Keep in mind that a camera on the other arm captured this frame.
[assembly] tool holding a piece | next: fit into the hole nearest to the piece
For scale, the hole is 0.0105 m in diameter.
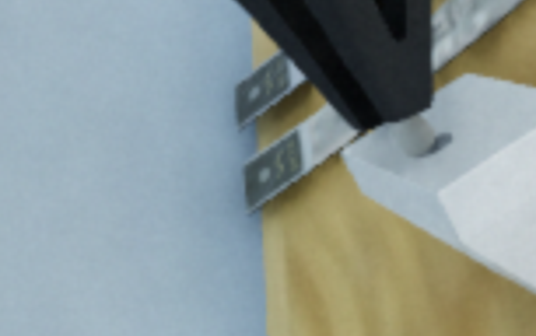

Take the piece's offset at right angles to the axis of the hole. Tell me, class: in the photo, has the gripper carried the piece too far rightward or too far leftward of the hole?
It has carried it too far leftward.
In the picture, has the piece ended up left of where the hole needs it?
Yes
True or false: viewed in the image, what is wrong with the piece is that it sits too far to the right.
False
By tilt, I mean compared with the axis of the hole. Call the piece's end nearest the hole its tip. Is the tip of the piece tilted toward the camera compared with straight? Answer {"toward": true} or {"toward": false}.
{"toward": false}
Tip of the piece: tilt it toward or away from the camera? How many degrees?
Toward, 12°
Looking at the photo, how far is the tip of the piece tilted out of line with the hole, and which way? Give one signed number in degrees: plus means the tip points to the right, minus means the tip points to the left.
10°
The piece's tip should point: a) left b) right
a
